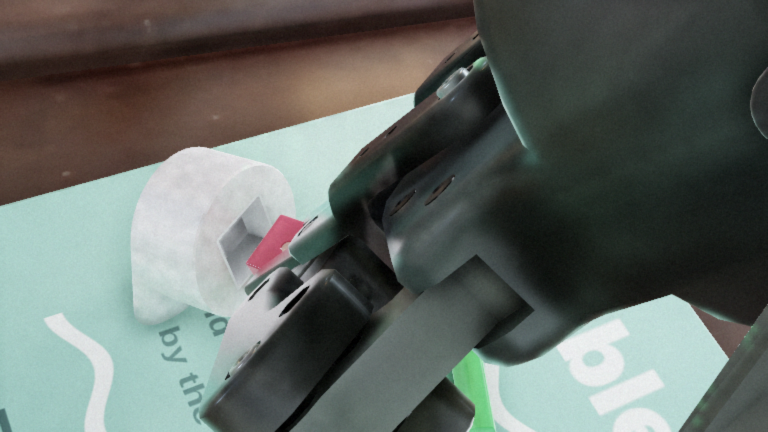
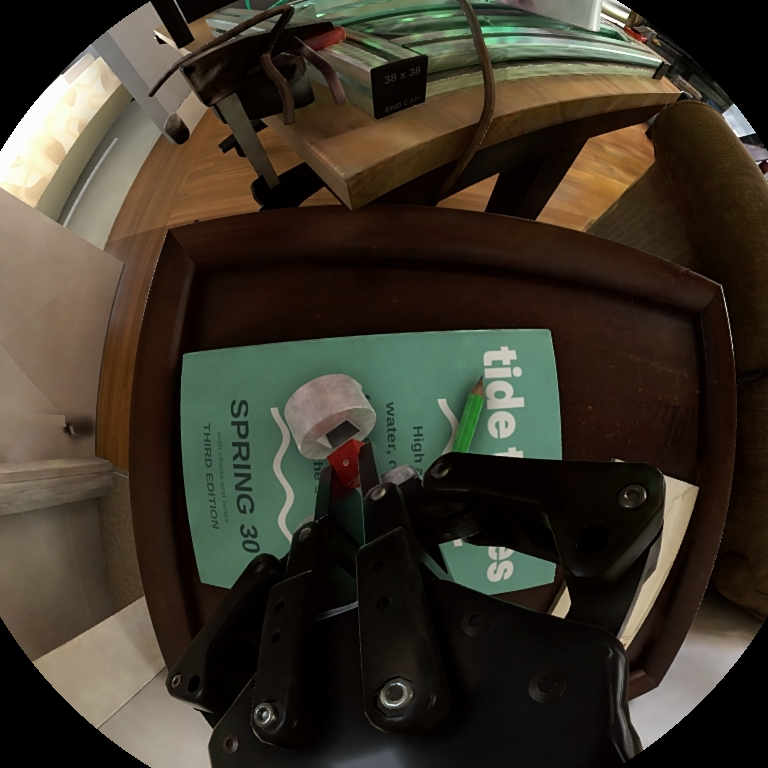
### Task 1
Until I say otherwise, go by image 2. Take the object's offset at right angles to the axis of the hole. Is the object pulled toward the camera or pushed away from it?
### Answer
pushed
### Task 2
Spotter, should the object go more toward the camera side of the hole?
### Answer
Yes
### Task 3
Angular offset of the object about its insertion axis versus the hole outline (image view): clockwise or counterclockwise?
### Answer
counterclockwise
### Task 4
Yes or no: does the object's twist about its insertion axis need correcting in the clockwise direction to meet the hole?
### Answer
Yes
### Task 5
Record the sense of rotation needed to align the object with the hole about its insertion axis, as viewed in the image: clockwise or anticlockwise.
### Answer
clockwise
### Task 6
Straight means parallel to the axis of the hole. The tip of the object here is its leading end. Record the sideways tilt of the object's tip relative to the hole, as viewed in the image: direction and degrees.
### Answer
Right, 3.4°
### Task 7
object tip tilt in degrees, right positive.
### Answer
3.4
